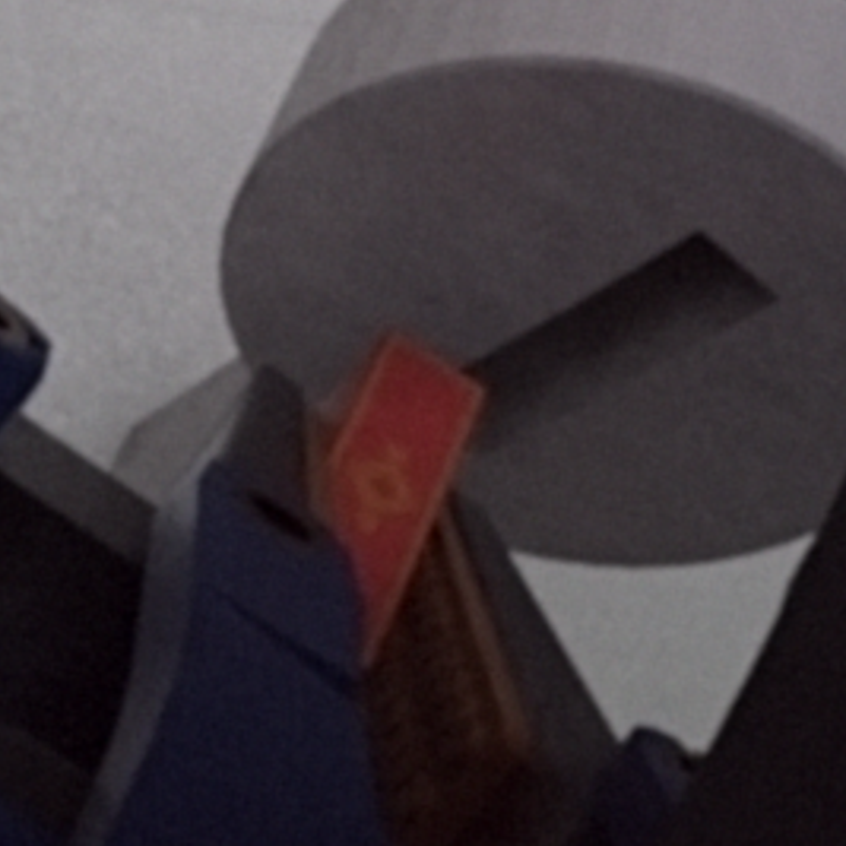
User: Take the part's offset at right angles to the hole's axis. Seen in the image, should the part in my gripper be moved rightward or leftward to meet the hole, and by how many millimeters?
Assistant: Rightward, 19.9 mm
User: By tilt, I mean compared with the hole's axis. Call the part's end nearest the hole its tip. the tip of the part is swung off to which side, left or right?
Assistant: right
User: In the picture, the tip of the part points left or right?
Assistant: right
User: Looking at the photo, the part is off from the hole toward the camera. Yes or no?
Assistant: No
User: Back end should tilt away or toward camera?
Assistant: away
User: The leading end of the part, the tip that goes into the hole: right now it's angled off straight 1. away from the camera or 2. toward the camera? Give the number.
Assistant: 1
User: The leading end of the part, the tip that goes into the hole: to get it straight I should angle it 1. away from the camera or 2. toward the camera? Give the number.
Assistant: 2
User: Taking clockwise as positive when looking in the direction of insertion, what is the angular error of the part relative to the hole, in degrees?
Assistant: -12°
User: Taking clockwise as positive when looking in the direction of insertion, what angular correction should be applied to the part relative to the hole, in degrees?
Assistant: 12°
